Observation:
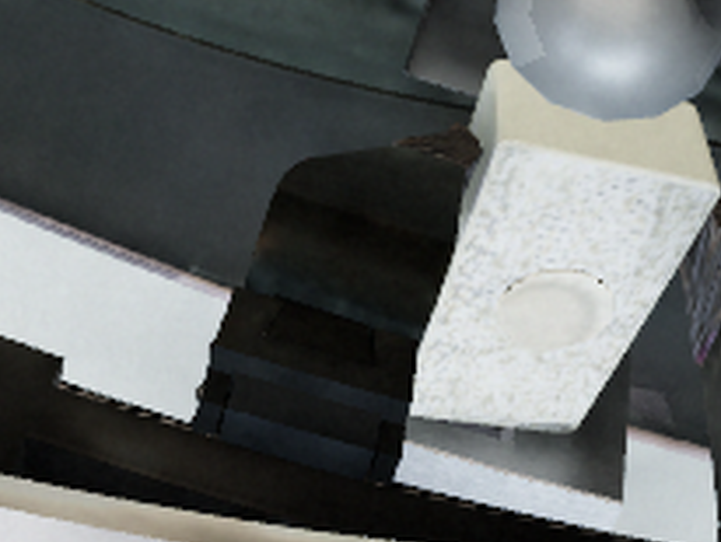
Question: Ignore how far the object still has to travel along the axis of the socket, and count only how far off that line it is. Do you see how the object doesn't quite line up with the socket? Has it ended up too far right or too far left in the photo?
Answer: It's ended up too far right.

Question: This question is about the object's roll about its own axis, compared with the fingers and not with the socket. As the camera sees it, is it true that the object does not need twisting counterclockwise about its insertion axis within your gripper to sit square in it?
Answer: Yes

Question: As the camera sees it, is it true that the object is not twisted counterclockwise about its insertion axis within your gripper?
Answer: No

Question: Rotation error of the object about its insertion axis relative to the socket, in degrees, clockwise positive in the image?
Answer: -14.2

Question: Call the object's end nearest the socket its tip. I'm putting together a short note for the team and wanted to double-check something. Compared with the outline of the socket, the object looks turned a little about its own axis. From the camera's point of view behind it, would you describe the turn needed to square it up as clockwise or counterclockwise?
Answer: Clockwise

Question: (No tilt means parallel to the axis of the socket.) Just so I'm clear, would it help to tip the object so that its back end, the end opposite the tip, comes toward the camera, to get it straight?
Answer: No

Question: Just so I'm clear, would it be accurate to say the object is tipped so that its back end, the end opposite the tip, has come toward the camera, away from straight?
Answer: Yes
